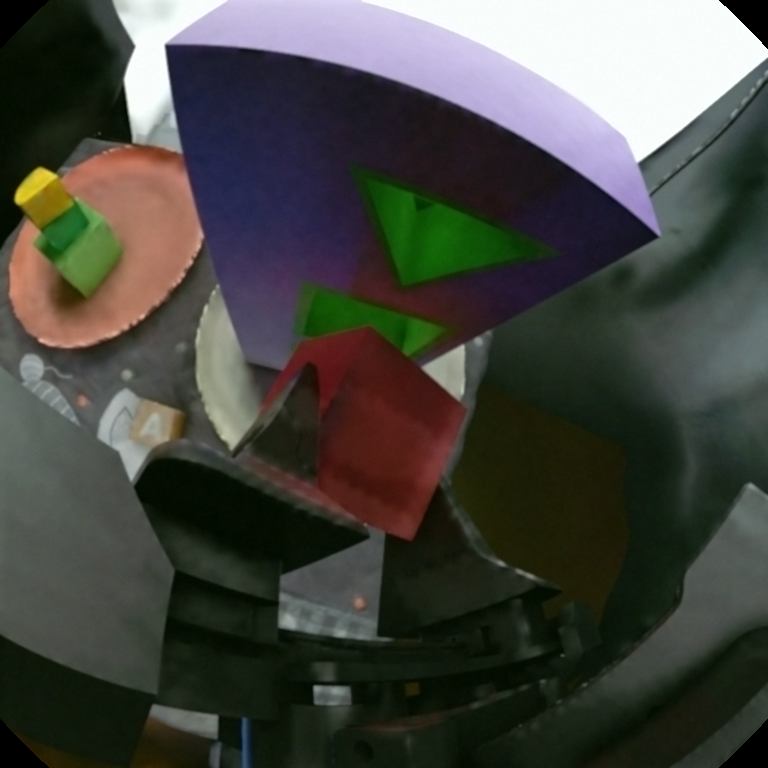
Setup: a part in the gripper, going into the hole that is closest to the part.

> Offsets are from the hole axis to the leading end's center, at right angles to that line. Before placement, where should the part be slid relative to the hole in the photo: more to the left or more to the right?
It should be slid more to the left.
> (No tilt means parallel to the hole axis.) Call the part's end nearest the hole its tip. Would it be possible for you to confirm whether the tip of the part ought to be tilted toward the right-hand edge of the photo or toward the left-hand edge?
It ought to be tilted toward the left-hand edge.
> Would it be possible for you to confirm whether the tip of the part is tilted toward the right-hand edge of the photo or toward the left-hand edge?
It is tilted toward the right-hand edge.
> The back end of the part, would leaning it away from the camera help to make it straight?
Yes
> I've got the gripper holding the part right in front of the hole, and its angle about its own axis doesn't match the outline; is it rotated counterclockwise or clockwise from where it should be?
It's rotated 22° clockwise from where it should be.
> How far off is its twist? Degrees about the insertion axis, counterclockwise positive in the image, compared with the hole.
-22
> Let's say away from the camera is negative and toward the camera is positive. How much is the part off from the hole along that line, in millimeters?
+12.6 mm
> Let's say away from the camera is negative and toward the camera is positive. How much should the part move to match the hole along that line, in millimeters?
-12.6 mm
